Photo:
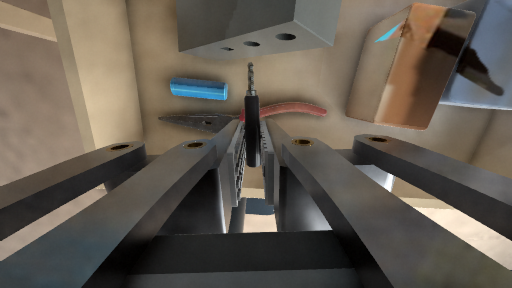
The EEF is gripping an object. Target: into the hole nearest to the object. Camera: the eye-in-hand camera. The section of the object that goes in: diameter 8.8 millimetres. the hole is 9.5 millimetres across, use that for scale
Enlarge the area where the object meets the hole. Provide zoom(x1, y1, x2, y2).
zoom(190, 30, 300, 140)
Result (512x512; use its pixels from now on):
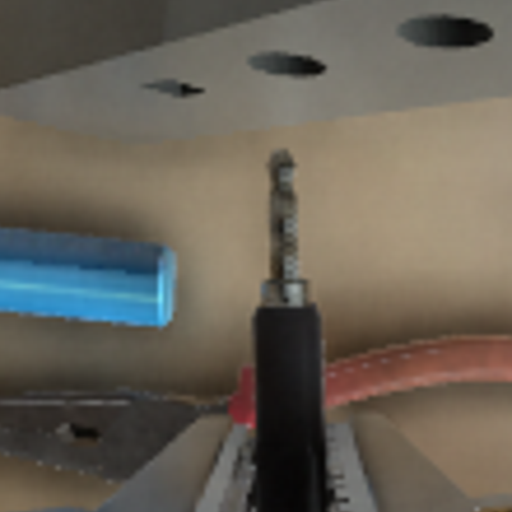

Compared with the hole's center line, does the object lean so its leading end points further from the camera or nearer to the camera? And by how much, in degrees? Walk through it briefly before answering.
If it were straight, the object would be seen about 81° from end-on
It's seen about 85° from end-on
Its back end leans 85 - 81 = 4° further from the camera, so its leading end points nearer to the camera
Final answer: Nearer, 4°

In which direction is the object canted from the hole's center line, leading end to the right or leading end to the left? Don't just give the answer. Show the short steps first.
Leading end at (280, 149)
30 mm back along its center line: (289, 407)
If it were straight, that would be at (264, 410)
The difference has a component of 25.7 px to the right
At about 7.84 px/mm, that's 25.7 / 7.84 = 3.3 mm
Its back end leans asin(3.3 / 30) = 6° that way, so its leading end points to the left
Final answer: Left

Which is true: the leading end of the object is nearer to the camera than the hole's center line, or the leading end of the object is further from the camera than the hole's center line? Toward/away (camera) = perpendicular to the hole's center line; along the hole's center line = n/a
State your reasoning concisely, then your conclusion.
Leading end at (280, 149), hole at (287, 65)
Gap along the axis ≈ 9.9 mm
Pushed straight in, it lands at (286, 51)
Its miss has a component of 14.3 px nearer to the camera
Scale that way ≈ 2.56 px/mm
Offset = 14.3 / 2.56 = 5.6 mm
Final answer: Nearer

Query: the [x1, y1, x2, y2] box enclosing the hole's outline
[246, 52, 327, 77]

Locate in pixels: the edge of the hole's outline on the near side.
(287, 53)

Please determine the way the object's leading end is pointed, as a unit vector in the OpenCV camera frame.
[-0.03, -0.93, -0.37]
